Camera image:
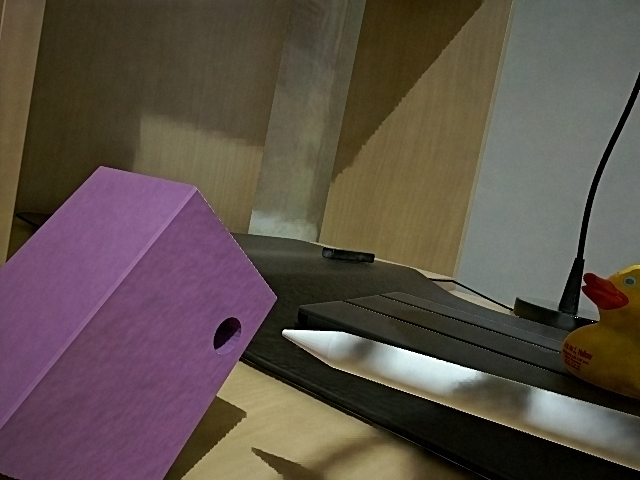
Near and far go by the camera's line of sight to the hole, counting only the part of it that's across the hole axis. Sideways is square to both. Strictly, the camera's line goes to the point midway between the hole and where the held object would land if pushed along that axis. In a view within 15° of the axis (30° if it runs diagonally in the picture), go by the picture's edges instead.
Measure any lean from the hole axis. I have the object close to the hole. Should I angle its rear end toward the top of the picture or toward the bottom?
Bottom
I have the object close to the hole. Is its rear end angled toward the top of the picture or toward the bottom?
Top
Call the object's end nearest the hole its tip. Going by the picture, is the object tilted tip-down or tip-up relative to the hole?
tip-down
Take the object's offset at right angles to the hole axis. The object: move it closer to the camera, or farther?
Closer
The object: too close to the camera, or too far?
Too far
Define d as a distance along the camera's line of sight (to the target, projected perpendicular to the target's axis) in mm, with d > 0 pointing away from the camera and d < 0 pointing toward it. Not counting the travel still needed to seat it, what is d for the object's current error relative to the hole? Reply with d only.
1.5
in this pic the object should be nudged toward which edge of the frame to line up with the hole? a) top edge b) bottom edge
b
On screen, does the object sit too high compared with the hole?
Yes
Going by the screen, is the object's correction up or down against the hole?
The correction is down on the screen.
